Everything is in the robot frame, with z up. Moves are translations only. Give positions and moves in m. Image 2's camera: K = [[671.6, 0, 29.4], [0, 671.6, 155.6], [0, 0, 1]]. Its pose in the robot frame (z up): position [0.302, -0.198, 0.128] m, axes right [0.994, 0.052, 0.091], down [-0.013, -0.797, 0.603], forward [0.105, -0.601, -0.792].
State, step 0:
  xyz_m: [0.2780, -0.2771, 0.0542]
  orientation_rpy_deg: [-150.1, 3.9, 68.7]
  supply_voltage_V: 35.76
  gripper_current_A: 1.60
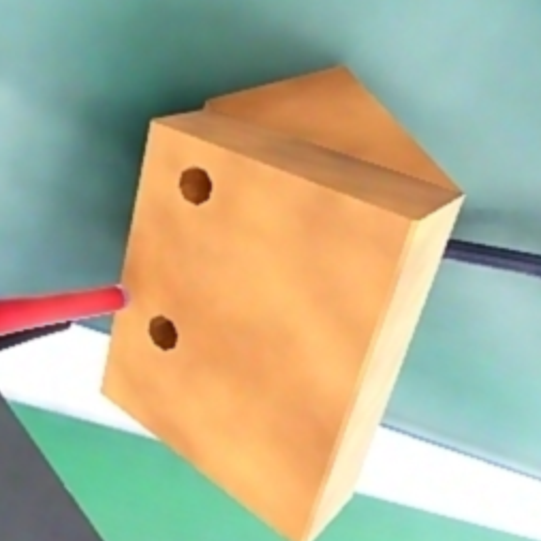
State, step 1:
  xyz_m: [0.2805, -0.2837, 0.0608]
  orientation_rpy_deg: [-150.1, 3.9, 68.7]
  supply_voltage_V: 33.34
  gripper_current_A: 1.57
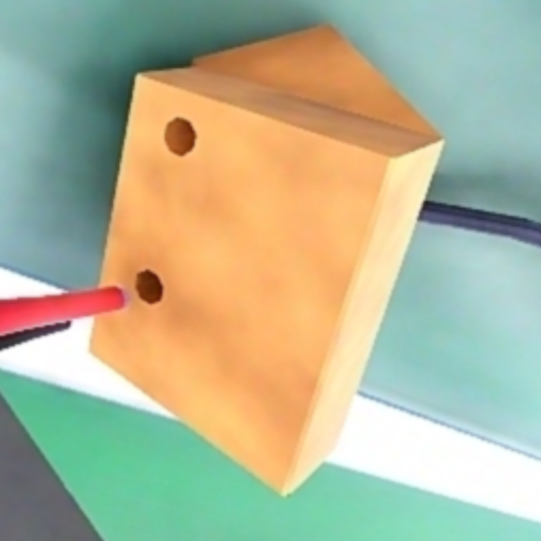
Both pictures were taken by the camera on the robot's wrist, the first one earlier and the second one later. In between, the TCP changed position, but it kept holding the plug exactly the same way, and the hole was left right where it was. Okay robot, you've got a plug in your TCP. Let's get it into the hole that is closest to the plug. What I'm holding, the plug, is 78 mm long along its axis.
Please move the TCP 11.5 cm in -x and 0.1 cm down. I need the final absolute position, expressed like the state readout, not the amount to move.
[0.1655, -0.2837, 0.0598]
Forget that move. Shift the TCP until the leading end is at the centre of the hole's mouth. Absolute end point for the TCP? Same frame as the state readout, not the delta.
[0.2846, -0.2795, 0.0622]
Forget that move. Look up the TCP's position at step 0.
[0.2780, -0.2771, 0.0542]
